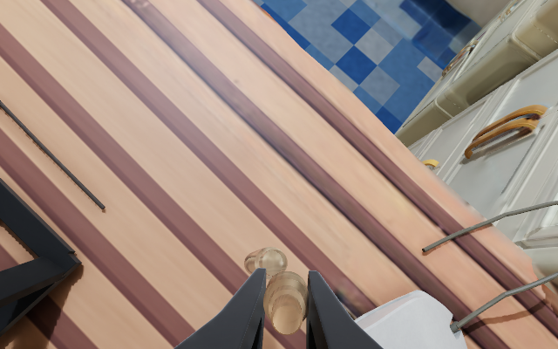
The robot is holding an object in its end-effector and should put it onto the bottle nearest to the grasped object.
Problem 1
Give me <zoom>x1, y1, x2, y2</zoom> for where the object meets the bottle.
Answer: <zoom>240, 220, 360, 340</zoom>
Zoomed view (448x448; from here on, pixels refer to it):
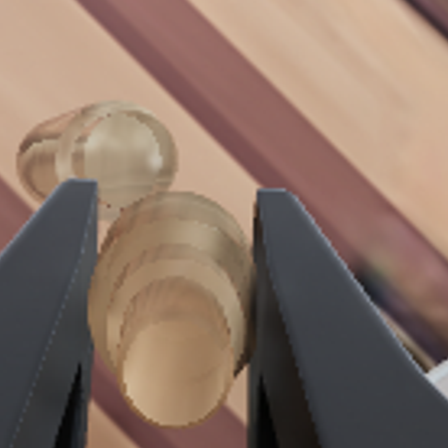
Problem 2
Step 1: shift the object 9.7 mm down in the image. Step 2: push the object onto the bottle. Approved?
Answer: No. That move goes the wrong way. Tilt the object's rear end 11.4 degrees right and 8.6 degrees up in the image, pivoting on its leading end. Move the object 9.7 mm up in the image. Then slide it straight on.
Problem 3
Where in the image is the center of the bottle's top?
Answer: (131, 159)
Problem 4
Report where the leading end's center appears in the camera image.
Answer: (175, 270)
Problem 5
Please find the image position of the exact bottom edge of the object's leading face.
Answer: (176, 352)
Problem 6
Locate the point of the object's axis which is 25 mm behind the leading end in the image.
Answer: (174, 354)
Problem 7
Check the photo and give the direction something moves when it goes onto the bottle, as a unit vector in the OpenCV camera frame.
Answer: [-0.17, 0.25, 0.95]
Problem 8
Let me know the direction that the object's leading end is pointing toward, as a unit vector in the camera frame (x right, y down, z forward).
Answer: [0.03, 0.11, 0.99]
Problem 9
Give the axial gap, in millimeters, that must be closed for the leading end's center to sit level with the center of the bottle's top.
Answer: Can't tell exactly from nearly end-on: probably 13 to 28 mm. A side view would settle it.
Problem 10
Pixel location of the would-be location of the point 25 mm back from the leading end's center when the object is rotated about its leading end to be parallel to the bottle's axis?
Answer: (244, 297)
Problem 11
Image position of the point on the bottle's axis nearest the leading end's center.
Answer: (172, 157)
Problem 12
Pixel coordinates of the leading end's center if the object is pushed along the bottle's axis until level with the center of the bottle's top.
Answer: (132, 253)
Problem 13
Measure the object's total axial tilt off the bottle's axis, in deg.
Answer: 14.3 degrees
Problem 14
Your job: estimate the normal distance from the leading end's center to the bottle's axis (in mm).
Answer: 9.7 mm
